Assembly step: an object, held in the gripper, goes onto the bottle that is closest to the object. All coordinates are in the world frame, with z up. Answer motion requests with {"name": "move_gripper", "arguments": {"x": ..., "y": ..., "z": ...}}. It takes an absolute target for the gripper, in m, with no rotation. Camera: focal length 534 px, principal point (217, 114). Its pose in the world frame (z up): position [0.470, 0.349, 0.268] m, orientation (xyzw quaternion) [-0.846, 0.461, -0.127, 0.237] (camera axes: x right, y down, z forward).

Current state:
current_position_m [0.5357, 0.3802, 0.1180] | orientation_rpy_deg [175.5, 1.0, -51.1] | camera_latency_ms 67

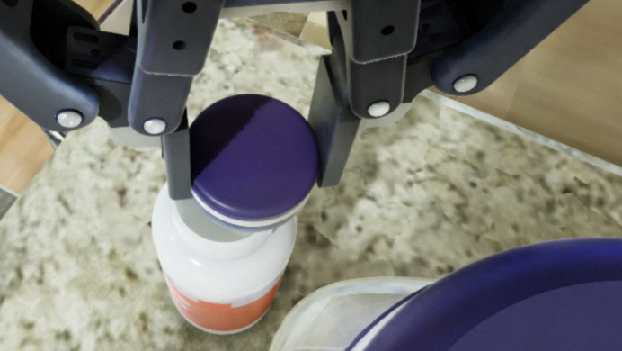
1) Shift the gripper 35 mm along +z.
{"name": "move_gripper", "arguments": {"x": 0.5357, "y": 0.3802, "z": 0.1530}}
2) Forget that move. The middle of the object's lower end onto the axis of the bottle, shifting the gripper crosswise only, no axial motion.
{"name": "move_gripper", "arguments": {"x": 0.5264, "y": 0.3832, "z": 0.1180}}
